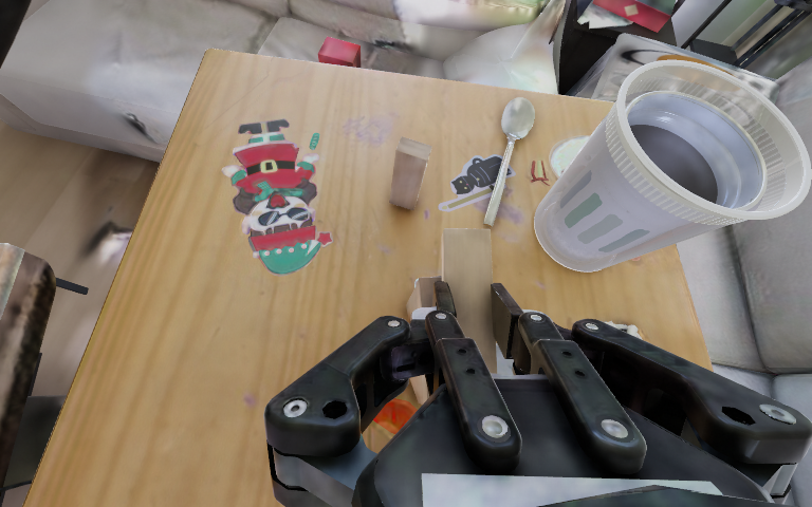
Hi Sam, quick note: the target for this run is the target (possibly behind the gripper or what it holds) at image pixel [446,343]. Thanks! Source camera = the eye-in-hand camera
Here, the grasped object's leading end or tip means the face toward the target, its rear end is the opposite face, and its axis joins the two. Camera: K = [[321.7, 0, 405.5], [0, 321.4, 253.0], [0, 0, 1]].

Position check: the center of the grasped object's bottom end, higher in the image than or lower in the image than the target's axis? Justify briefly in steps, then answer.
Leading end at (464, 302), target at (446, 343)
Gap along the axis ≈ 7.7 mm
Pushed straight on, it lands at (460, 305)
Its miss has a component of 37.8 px up in the image
Scale that way ≈ 1.82 px/mm
Offset = 37.8 / 1.82 = 20.8 mm
=> Higher
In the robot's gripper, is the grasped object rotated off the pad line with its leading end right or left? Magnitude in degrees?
1° right
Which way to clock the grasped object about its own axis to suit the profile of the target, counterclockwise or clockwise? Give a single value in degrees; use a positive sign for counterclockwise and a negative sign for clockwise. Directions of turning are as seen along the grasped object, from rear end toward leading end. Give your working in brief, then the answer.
Across its leading end, its midline runs from (462, 236) to (466, 376)
Matched to the target, that would run from (458, 236) to (471, 376)
So it's rolled about 4° clockwise
=> 4
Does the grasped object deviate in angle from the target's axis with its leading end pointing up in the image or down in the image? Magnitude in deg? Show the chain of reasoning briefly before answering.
Leading end at (464, 302)
10 mm back along its center line: (467, 300)
If it were straight, that would be at (469, 298)
The difference has a component of 2.2 px down in the image
At about 1.9 px/mm, that's 2.2 / 1.9 = 1.2 mm
Its rear end leans asin(1.2 / 10) = 7° that way, so its leading end points up in the image
=> 7° up
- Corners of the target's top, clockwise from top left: (418, 276), (461, 275), (478, 420), (428, 423)
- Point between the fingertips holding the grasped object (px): (465, 299)
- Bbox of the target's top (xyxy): [418, 275, 478, 423]
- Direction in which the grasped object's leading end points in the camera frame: [0.01, 0.26, 0.96]
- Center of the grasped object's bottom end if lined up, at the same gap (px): (449, 341)
